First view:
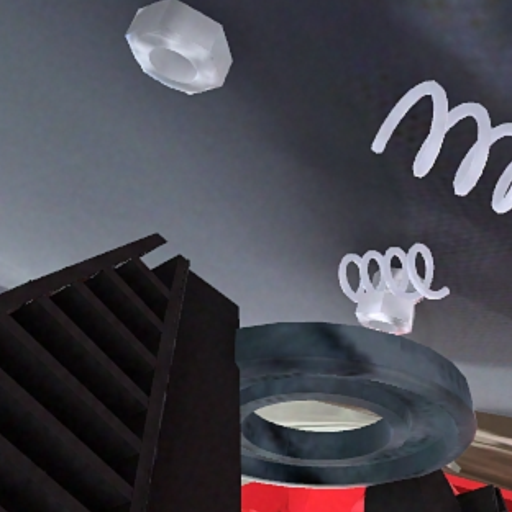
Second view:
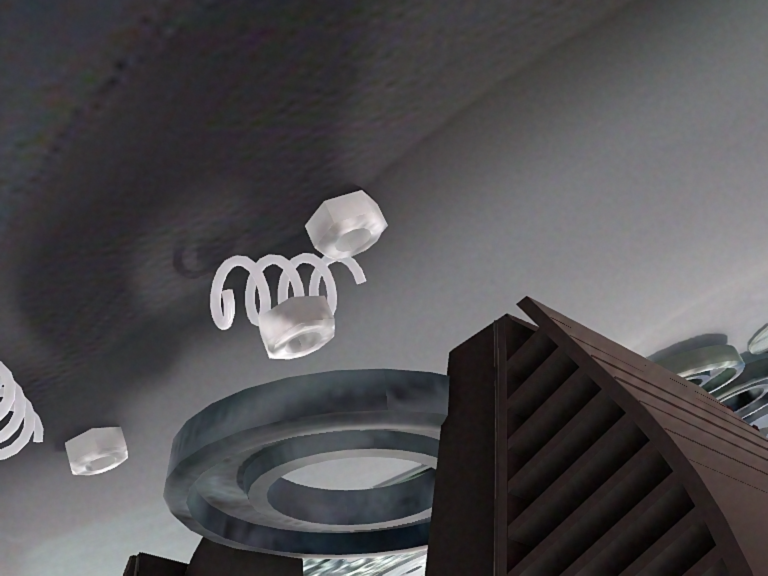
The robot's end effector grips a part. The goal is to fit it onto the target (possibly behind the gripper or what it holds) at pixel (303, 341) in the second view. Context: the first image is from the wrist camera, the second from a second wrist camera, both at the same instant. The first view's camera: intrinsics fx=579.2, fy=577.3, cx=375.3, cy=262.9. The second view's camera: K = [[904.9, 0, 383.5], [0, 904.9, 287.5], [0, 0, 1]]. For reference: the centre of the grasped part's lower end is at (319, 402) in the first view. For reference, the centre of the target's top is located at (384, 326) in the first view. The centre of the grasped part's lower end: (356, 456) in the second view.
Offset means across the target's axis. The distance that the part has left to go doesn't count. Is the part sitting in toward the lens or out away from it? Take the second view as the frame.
out
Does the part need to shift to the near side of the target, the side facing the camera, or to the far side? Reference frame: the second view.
near
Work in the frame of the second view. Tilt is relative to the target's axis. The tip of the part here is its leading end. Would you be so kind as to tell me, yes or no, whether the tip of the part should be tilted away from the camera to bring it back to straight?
No
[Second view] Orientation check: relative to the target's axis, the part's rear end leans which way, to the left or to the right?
Left
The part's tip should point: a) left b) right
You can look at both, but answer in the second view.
a
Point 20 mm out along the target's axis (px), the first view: (356, 448)
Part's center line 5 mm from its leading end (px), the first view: (317, 433)
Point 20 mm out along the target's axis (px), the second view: (361, 483)
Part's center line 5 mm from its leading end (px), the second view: (358, 493)
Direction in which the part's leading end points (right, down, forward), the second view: [-0.06, -0.83, 0.55]
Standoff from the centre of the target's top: 14.7 mm
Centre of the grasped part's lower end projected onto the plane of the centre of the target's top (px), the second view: (316, 359)
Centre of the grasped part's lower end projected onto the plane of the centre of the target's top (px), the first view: (342, 315)
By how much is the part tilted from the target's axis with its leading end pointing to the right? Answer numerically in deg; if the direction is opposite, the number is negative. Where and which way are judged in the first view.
-10
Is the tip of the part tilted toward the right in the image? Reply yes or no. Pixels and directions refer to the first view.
no
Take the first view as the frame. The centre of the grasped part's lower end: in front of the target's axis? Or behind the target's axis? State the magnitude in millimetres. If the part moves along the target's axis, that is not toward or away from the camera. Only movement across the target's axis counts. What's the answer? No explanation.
0.4 mm in front
